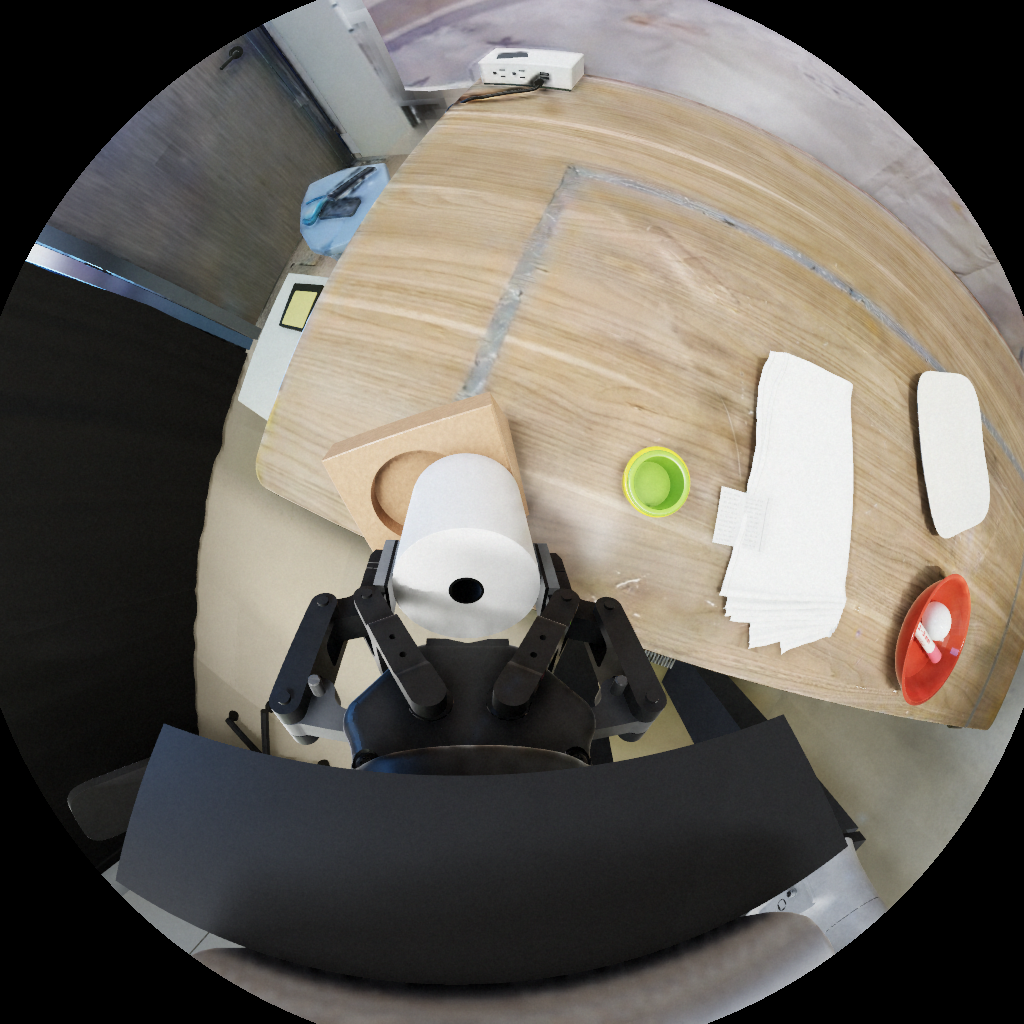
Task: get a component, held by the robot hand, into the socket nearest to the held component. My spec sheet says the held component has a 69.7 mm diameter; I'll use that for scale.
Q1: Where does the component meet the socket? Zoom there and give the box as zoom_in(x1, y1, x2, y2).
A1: zoom_in(280, 330, 580, 630)
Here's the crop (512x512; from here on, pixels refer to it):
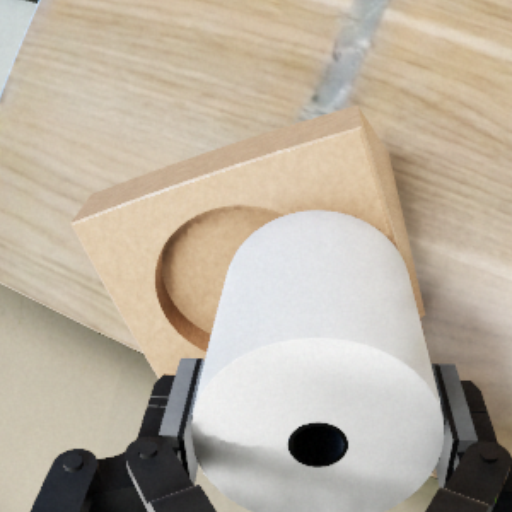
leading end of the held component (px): [317, 296]
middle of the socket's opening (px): [244, 289]
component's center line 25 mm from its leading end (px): [317, 333]
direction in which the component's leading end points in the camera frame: [-0.10, -0.52, 0.85]
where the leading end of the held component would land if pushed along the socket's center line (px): [317, 289]
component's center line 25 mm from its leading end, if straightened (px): [317, 336]

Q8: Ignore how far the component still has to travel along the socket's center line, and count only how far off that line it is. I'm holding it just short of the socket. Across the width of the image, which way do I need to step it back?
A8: To the left.

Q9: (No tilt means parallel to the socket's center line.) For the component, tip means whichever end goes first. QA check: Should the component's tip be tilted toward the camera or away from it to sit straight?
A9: The tip should be tilted 3° toward the camera.
